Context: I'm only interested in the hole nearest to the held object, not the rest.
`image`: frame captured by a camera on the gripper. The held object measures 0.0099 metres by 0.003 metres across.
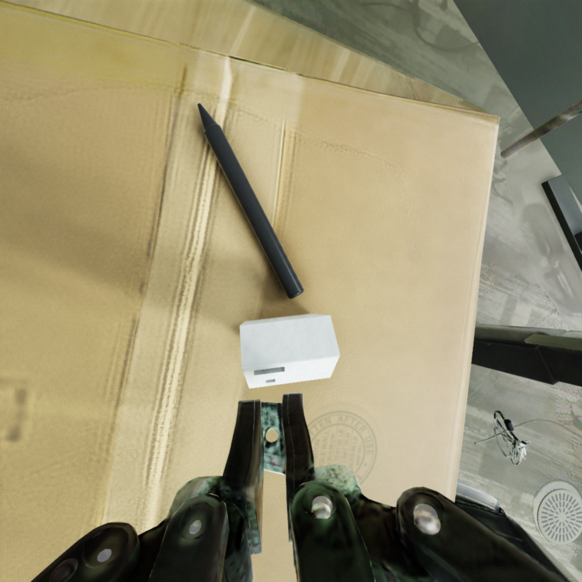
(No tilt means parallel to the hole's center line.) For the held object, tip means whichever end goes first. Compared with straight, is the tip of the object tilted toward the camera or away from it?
The tip is tilted 5.0° away from the camera.
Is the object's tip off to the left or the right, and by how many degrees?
The right, 3.5°
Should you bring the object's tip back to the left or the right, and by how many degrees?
The left, 3.5°
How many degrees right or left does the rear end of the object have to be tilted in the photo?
3.5° right.
